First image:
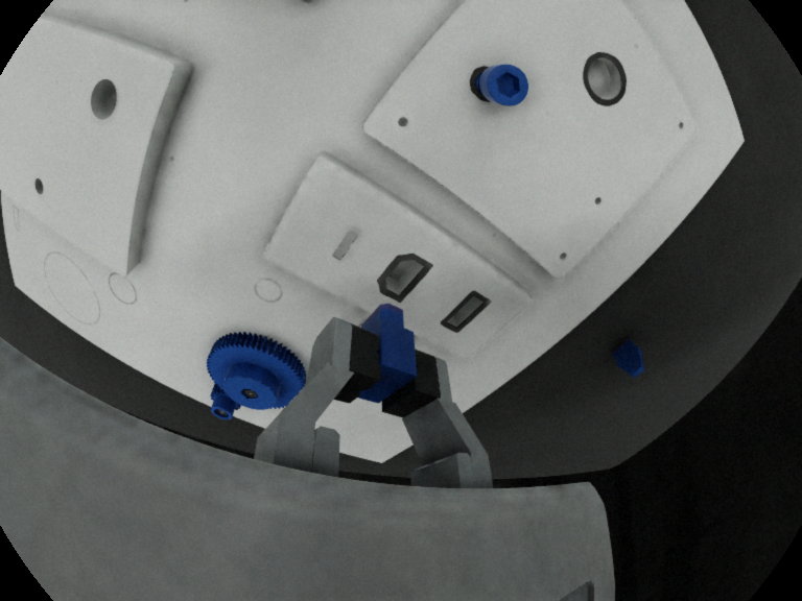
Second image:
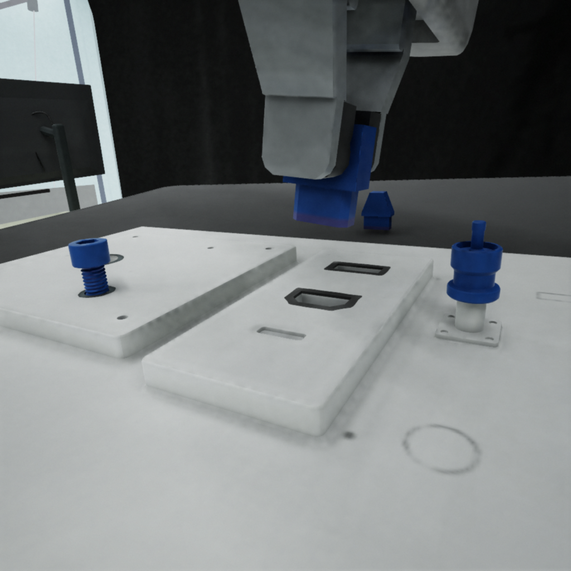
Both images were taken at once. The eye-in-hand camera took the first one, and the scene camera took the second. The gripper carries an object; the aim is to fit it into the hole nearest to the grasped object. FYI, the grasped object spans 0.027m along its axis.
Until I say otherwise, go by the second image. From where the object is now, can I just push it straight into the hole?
No. Swing the object's tail end 7 degrees to the left, pivoting on its leading end. Shift the object 1 mm to the left and 9 mm away from the viewer. Then push it straight in.
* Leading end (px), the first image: [380, 319]
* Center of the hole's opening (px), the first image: [402, 276]
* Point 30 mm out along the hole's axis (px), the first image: [407, 325]
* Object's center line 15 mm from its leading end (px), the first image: [379, 354]
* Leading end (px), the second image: [321, 222]
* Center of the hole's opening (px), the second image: [320, 299]
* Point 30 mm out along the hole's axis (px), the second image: [317, 207]
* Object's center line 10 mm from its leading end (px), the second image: [325, 186]
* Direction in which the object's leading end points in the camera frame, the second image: [-0.08, 0.94, 0.32]
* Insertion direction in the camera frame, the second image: [0.05, 0.94, 0.32]
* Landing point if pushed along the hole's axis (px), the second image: [323, 309]
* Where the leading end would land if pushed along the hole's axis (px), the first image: [379, 275]

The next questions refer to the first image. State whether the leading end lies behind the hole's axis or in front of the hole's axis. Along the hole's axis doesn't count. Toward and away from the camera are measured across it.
In front

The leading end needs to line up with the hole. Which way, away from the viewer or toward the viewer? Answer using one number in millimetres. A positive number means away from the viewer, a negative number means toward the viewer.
1
